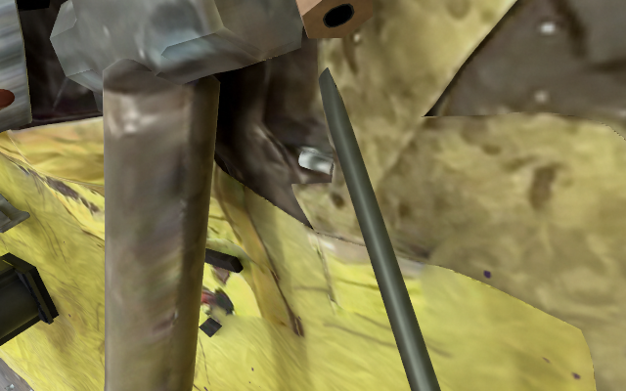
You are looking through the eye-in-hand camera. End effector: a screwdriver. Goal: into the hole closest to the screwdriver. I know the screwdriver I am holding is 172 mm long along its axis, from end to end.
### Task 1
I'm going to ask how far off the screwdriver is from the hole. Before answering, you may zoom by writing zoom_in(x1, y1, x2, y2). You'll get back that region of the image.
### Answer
zoom_in(220, 0, 490, 270)
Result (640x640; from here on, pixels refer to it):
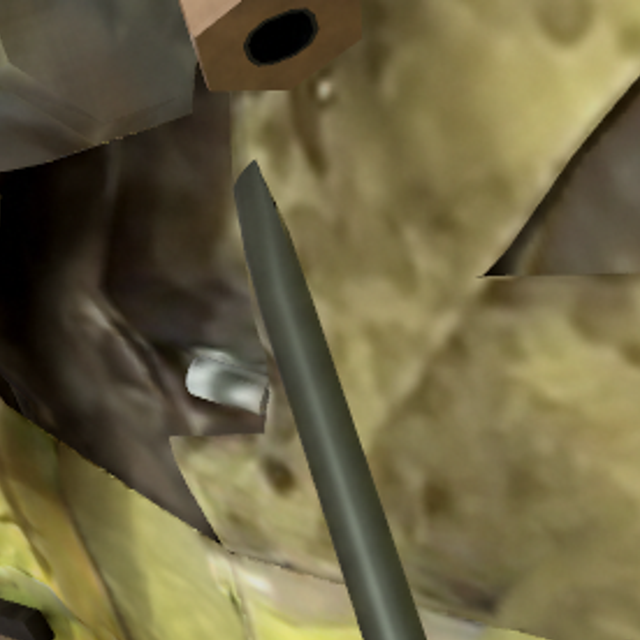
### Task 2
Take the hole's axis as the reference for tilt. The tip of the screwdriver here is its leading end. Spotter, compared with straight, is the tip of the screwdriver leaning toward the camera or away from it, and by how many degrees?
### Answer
Away from the camera, 8°
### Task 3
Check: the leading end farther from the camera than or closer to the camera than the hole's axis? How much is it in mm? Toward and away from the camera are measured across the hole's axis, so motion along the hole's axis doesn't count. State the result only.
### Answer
Farther, 8.8 mm
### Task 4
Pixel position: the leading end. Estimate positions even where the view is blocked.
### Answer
(244, 174)
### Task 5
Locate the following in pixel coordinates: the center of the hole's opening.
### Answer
(281, 38)
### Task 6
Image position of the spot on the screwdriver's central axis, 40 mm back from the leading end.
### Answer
(373, 573)
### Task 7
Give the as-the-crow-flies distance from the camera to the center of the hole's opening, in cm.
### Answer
10.5 cm
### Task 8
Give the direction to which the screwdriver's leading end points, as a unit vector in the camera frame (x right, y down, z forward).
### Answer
[-0.25, -0.88, 0.40]
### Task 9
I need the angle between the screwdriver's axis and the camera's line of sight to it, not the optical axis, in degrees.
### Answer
53°
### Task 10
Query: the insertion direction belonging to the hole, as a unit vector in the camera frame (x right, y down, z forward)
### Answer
[-0.28, -0.92, 0.27]
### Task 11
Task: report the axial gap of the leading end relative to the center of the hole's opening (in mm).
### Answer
6.1 mm
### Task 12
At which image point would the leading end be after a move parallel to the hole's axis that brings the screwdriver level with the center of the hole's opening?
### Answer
(225, 119)
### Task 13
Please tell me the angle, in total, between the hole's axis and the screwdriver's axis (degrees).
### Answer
8°
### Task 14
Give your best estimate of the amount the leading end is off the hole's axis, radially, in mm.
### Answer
11.3 mm
